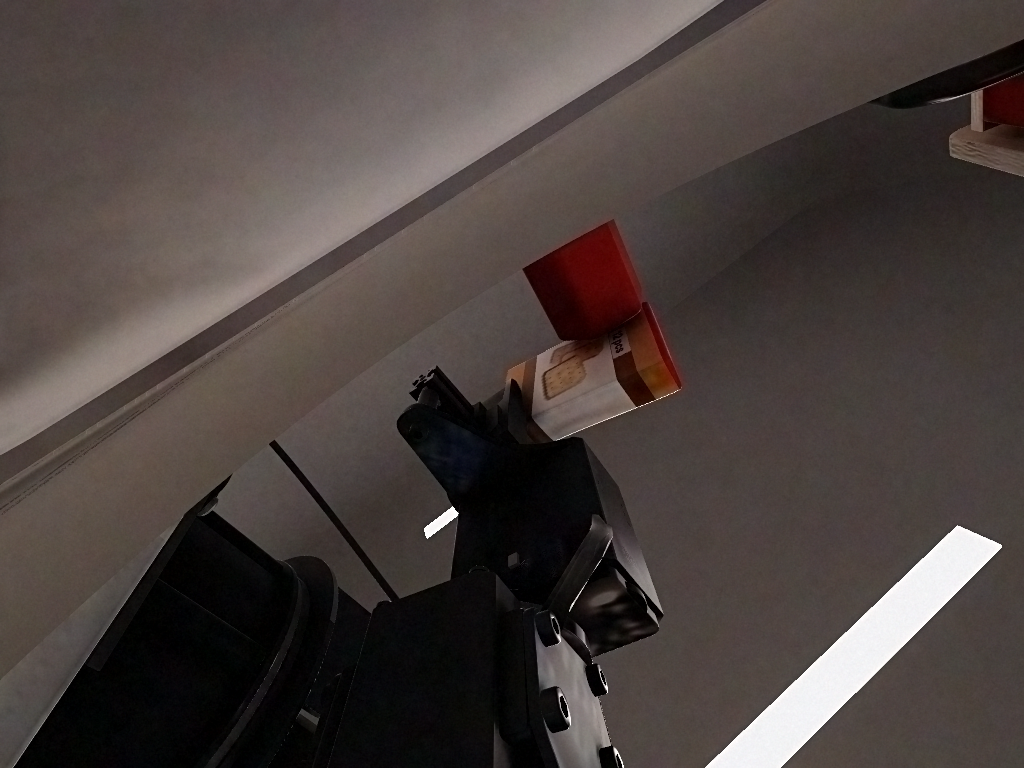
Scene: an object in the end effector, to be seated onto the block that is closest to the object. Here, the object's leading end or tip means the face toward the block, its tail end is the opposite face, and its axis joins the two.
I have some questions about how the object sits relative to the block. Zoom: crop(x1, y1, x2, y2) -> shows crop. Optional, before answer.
crop(410, 290, 710, 590)
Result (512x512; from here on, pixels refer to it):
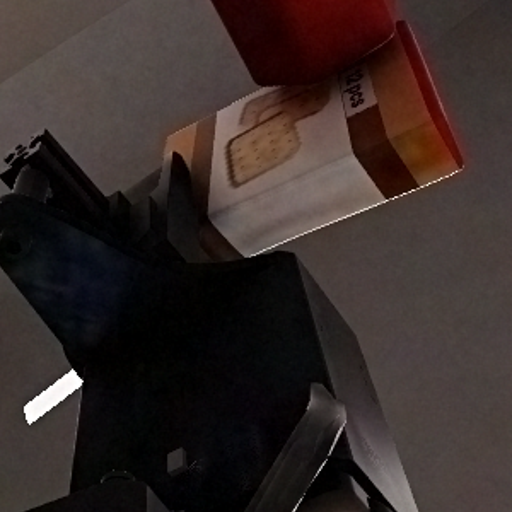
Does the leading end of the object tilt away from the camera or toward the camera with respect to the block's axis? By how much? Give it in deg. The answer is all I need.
1° toward
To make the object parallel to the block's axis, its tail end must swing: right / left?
Left
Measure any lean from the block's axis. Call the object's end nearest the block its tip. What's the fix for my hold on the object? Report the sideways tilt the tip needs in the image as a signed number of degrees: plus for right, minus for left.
5°
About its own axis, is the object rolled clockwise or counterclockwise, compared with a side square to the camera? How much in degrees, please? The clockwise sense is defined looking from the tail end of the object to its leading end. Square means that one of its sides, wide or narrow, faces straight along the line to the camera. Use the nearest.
18° counterclockwise
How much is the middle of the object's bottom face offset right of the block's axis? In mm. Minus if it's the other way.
-21
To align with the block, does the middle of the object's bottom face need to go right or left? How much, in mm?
21 mm right
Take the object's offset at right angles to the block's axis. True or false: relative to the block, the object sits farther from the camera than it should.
False
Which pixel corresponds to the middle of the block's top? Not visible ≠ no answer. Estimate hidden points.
[326, 43]
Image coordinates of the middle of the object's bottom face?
[274, 126]
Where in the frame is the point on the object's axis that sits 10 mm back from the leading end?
[294, 155]
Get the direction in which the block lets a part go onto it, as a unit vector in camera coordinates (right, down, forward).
[-0.48, -0.77, -0.42]
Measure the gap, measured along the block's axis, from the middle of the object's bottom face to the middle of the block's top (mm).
5
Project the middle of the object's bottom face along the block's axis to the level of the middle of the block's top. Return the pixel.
[265, 110]
